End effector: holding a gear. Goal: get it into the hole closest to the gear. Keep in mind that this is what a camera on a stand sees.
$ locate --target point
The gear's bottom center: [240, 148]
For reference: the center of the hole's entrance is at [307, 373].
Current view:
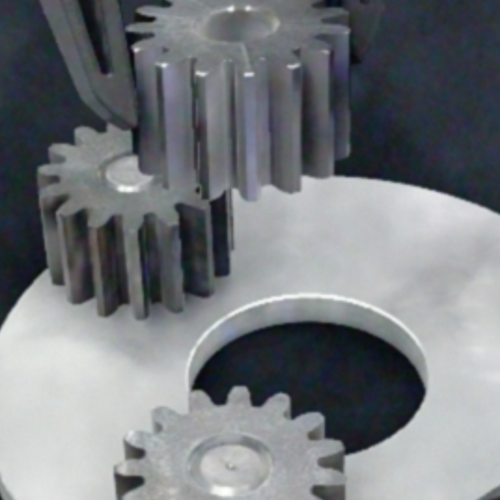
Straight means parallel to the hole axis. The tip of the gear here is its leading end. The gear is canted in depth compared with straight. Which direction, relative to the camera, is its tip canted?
Toward the camera

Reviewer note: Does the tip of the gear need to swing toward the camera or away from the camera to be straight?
The tip needs to swing 7.9° away from the camera.

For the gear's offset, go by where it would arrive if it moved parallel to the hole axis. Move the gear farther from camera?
No

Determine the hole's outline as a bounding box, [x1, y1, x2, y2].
[188, 295, 428, 458]

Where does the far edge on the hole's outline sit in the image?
[304, 294]

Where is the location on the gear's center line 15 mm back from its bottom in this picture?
[238, 78]

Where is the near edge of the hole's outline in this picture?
[310, 459]

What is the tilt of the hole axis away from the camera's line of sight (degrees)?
47.1

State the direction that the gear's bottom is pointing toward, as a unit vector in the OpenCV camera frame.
[0.07, 0.80, 0.59]

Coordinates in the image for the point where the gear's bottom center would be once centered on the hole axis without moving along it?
[306, 180]

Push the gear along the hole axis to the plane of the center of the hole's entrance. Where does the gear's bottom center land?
[247, 340]
